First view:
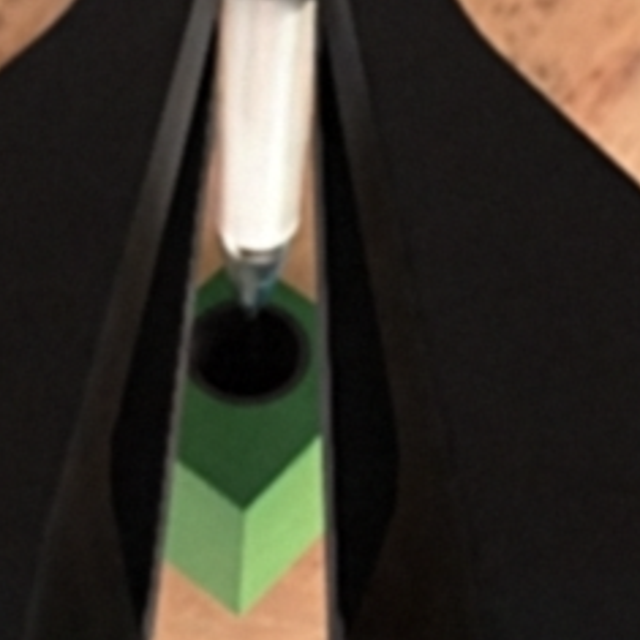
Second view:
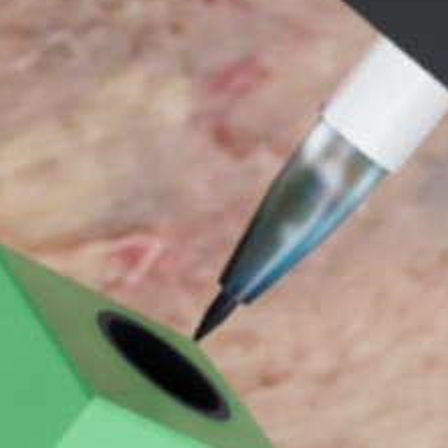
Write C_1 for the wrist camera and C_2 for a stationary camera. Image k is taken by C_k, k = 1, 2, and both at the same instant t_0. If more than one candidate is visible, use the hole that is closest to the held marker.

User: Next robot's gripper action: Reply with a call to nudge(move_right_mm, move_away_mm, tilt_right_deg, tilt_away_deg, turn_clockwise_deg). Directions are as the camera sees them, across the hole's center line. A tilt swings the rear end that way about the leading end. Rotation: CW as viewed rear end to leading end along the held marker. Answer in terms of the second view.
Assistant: nudge(-0.8, -3.3, 0, -1, 0)
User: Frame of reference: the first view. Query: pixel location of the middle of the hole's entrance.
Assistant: (246, 351)
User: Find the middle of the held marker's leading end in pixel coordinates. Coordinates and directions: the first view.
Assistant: (249, 318)
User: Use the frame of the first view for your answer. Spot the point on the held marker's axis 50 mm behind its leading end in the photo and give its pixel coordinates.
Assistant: (263, 77)
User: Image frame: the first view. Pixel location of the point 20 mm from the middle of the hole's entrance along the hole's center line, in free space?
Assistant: (250, 275)
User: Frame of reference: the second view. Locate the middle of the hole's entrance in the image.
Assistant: (164, 365)
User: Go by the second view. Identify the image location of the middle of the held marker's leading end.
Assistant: (193, 342)
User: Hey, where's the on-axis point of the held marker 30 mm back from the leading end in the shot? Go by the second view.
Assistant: (390, 99)
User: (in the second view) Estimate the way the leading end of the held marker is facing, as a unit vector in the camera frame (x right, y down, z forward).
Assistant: [-0.63, 0.74, 0.23]
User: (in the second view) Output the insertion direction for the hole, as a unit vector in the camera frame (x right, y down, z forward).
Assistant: [-0.62, 0.74, 0.24]
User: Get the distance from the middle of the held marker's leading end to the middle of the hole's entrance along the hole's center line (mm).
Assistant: 2.8 mm
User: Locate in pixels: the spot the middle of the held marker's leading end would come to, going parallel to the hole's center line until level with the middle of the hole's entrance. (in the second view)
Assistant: (176, 363)
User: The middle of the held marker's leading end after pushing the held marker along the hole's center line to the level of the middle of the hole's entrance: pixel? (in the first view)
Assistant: (249, 328)
